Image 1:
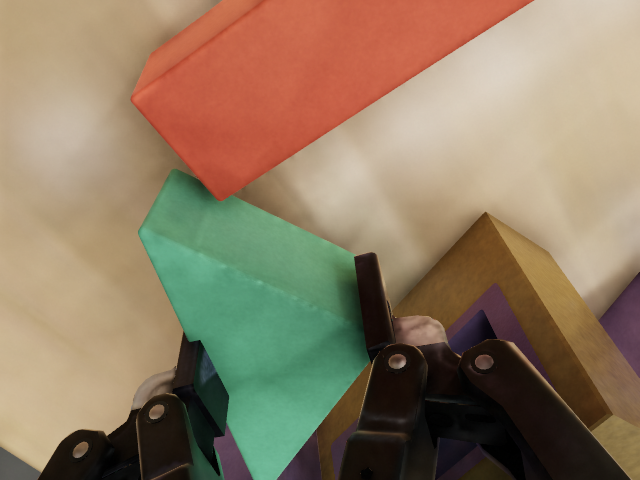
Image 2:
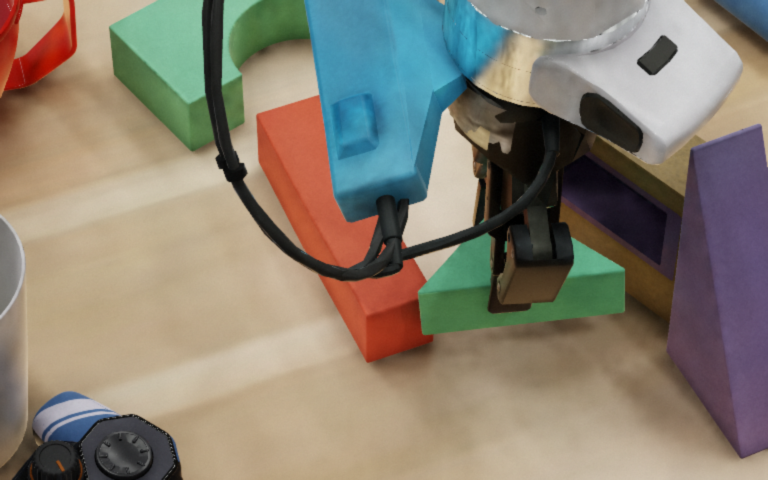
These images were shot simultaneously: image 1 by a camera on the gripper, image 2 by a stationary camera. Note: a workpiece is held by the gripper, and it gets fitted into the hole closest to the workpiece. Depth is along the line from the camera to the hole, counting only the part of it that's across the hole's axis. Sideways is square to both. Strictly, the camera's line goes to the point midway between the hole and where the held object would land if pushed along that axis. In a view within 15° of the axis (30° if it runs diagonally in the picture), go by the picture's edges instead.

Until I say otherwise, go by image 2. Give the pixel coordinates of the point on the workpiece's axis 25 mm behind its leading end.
(534, 287)

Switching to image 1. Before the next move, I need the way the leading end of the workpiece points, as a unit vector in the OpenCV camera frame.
[0.87, 0.43, 0.23]

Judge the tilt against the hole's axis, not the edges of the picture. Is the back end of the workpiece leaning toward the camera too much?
No

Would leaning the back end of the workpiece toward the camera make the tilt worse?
No

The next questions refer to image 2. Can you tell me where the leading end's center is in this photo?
(564, 253)

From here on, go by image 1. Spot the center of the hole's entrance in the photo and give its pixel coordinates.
(422, 425)

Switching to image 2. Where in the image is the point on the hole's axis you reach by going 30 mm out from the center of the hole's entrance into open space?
(565, 230)

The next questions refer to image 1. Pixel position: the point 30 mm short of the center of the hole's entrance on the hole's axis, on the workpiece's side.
(350, 394)

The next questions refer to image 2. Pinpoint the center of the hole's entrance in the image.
(605, 198)

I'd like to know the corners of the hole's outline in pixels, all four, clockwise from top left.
(551, 130), (667, 212), (660, 266), (546, 184)

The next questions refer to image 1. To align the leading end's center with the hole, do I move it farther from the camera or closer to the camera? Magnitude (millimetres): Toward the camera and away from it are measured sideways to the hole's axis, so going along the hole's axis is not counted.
9.4 mm closer

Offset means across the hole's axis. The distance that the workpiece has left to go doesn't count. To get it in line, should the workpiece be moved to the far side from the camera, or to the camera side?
To the camera side, 9.4 mm.

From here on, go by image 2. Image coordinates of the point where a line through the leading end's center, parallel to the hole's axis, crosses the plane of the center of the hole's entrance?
(613, 214)

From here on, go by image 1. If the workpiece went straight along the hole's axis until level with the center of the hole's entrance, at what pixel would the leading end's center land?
(406, 417)

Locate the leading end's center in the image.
(321, 381)

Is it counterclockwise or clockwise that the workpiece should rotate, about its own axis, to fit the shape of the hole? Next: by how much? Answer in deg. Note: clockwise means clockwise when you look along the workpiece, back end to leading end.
0 deg
